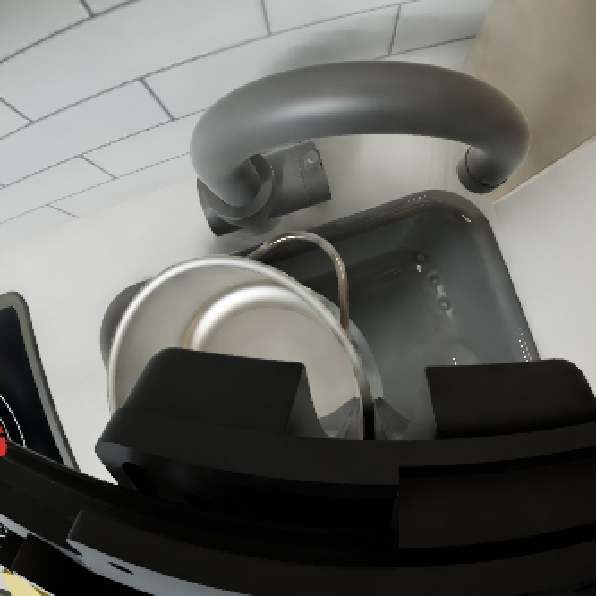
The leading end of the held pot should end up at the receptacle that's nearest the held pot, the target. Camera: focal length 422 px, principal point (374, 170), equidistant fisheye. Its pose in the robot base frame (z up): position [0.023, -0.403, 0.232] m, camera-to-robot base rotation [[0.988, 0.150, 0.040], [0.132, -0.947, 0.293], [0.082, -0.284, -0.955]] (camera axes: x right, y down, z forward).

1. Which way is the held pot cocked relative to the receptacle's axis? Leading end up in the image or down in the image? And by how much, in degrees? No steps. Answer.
3° down
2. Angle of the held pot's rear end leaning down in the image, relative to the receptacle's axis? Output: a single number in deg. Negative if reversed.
-3
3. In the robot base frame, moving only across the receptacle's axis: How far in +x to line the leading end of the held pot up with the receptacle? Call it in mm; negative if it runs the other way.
25.0
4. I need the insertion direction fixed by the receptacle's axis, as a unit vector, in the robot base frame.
[0.00, 0.00, -1.00]
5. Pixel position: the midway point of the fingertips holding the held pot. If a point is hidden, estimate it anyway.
(366, 405)
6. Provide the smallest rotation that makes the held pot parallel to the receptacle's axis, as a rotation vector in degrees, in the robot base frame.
[1, 17, 0]
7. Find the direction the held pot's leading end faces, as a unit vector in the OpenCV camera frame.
[0.20, 0.33, 0.92]
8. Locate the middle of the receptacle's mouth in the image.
(323, 400)
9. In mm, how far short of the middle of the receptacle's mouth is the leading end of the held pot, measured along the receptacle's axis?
Hard to tell from nearly end-on: roughly 1 to 26 mm. A look from the side would settle it.
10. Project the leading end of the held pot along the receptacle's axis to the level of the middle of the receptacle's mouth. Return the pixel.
(278, 383)
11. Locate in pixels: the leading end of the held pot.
(272, 391)
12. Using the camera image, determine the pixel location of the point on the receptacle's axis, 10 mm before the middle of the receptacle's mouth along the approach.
(323, 405)
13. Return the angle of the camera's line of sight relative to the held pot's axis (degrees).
27
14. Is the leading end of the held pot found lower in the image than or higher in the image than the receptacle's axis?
higher
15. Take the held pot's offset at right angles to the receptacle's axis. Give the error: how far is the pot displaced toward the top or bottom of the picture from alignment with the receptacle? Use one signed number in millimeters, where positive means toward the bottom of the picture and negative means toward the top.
-8.8 mm
